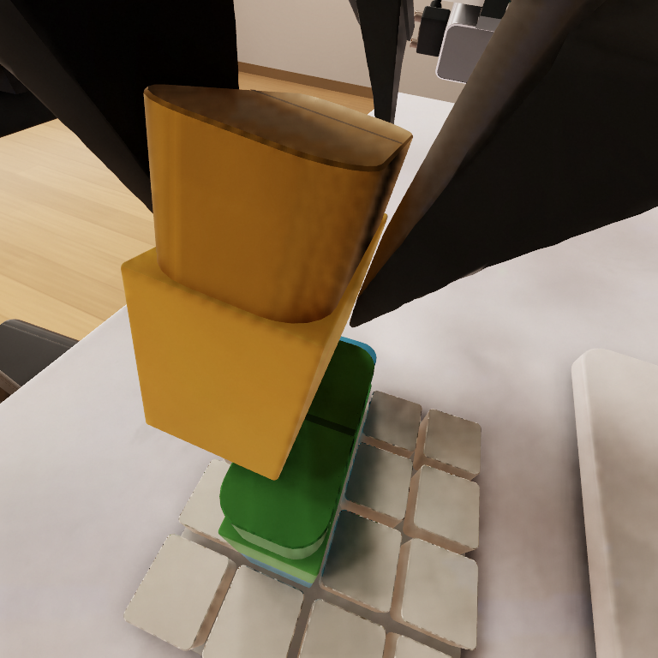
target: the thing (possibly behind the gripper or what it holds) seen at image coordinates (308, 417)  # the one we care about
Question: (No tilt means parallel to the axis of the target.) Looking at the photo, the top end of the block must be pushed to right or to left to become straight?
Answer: left

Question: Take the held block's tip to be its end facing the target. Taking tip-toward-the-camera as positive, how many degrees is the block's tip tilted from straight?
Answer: 8 degrees

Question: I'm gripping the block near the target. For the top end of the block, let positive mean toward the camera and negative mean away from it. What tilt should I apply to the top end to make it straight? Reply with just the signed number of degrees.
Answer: 8

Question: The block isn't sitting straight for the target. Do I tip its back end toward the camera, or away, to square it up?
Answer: Toward

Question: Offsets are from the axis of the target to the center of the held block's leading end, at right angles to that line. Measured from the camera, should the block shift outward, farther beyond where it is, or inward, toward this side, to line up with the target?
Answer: Inward

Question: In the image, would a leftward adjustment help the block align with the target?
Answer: No

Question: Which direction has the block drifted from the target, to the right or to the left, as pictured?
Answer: It has drifted to the left.

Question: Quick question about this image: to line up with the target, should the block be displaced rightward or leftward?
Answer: It should be displaced rightward.
